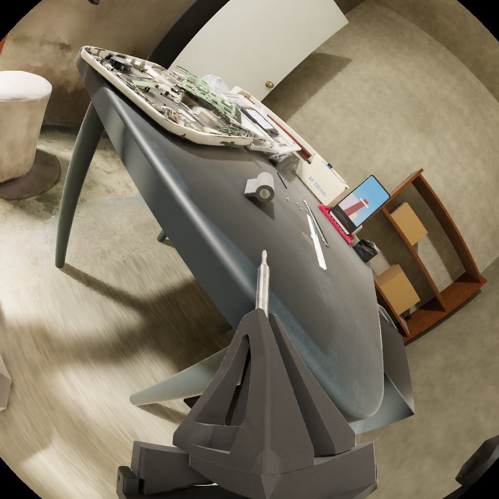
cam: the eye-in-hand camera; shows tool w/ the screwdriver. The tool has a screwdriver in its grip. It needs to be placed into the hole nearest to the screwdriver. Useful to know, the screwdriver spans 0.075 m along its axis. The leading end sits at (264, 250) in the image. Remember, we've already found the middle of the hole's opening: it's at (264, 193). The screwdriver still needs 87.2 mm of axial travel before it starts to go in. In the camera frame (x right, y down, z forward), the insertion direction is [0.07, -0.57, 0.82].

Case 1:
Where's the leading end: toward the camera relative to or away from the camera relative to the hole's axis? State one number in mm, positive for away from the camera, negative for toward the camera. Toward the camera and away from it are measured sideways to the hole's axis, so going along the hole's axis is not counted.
+6
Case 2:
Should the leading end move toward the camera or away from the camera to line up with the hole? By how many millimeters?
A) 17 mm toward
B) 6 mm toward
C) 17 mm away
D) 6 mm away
B
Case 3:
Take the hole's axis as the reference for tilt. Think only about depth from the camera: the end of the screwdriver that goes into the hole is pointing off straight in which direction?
Toward the camera
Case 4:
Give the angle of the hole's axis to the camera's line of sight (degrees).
21 deg
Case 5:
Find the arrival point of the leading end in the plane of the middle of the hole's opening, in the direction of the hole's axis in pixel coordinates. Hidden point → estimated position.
(265, 199)
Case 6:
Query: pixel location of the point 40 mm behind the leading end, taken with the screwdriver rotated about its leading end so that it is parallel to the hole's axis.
(263, 294)
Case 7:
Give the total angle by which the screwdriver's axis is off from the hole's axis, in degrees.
12 deg
